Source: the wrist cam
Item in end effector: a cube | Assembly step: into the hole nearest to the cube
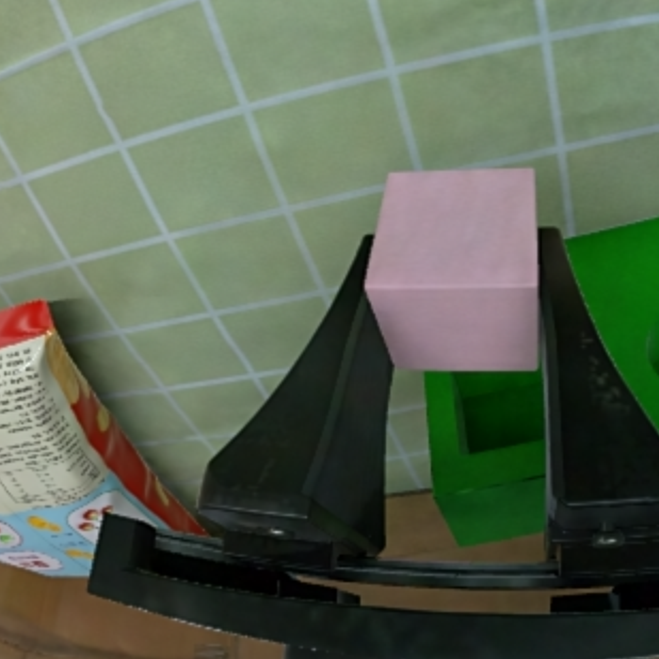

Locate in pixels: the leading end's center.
(469, 313)
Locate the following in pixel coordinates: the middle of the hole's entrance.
(514, 392)
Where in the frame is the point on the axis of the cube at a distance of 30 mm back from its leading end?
(457, 236)
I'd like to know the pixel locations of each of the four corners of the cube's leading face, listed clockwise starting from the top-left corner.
(411, 262), (536, 259), (538, 371), (395, 371)
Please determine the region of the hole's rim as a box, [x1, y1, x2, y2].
[448, 335, 589, 456]
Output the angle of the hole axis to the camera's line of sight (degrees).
37.0°
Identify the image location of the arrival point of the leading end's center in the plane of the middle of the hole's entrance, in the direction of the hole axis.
(489, 388)
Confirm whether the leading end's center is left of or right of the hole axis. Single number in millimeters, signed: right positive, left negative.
-7
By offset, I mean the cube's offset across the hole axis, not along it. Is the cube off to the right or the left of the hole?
It's off to the left.
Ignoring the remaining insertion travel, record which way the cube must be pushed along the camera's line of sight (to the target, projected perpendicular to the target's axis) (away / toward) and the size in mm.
Toward, 4 mm
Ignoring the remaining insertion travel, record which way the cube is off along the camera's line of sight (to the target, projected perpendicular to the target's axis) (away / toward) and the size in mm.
Away, 4 mm
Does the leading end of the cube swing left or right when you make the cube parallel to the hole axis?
right
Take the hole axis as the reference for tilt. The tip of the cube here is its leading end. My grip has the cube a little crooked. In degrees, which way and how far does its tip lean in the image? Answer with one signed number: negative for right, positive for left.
3.5°
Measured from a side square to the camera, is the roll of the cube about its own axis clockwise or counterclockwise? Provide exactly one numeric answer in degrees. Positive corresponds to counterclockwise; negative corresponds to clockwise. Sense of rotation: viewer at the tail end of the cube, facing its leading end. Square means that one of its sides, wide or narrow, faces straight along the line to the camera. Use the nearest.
-10.8
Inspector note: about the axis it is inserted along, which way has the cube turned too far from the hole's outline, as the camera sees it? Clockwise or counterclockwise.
clockwise
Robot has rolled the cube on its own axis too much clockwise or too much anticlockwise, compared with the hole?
clockwise
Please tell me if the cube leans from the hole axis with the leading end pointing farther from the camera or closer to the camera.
farther
